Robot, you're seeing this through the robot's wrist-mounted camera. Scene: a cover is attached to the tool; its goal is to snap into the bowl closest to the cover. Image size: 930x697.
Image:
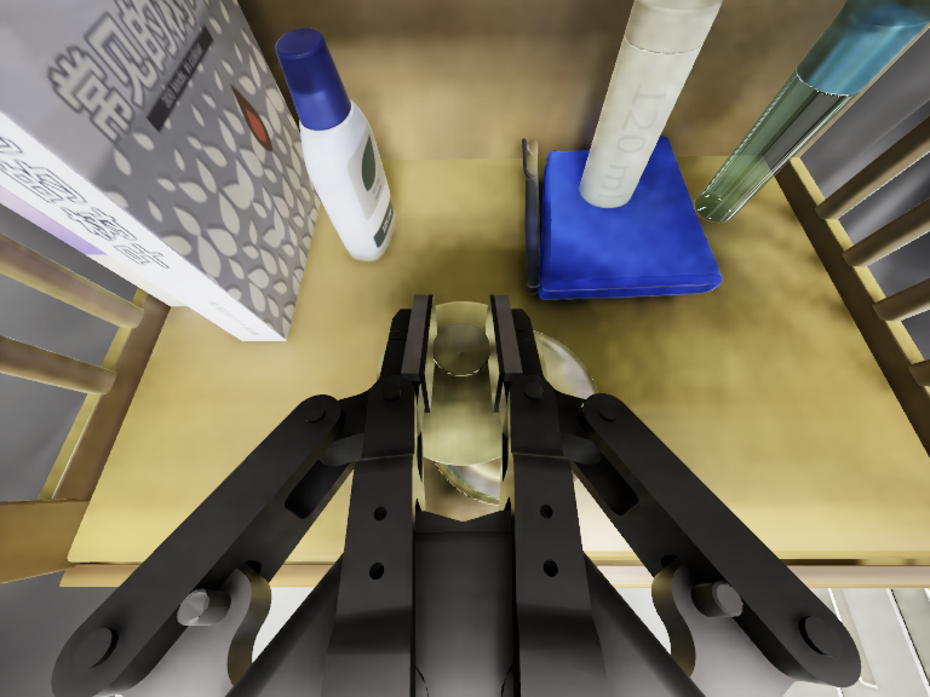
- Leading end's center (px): x=462, y=375
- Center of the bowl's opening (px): x=511, y=405
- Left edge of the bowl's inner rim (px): x=430, y=405
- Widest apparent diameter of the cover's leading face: 171 px
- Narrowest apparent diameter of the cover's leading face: 161 px
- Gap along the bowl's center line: 29 mm
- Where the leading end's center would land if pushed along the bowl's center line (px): x=463, y=393
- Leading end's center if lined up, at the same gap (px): x=519, y=389
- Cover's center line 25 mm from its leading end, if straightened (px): x=460, y=353

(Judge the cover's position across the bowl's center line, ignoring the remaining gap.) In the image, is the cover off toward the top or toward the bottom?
Top

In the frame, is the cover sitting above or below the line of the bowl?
Above

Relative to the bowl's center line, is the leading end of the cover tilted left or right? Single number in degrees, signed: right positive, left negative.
-1

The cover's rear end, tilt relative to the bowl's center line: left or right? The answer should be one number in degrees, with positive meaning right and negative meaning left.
+1
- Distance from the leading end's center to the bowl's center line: 26 mm
